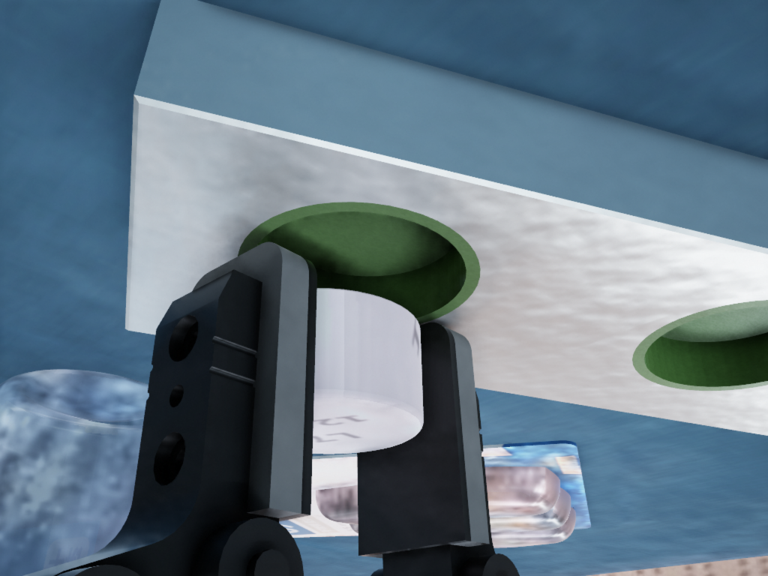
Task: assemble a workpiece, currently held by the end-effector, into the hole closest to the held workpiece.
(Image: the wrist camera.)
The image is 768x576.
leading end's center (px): (325, 330)
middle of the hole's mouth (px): (359, 275)
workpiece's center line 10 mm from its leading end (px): (323, 386)
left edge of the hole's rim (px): (251, 267)
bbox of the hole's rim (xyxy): [251, 211, 466, 324]
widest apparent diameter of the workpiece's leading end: 192 px
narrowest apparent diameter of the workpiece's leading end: 77 px
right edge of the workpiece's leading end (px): (419, 333)
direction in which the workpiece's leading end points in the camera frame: [0.00, -0.89, 0.46]
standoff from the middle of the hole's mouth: 6.0 mm
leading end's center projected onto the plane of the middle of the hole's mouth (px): (327, 299)
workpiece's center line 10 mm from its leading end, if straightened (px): (320, 385)
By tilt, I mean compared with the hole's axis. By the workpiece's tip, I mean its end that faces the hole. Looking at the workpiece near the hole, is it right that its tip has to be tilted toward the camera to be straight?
No
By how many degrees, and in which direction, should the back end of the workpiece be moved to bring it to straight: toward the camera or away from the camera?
3°, toward the camera
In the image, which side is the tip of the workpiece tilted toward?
Left
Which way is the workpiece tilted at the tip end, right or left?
Left
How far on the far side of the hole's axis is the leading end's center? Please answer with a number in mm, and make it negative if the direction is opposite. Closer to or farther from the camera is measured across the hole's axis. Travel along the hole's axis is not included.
8.9
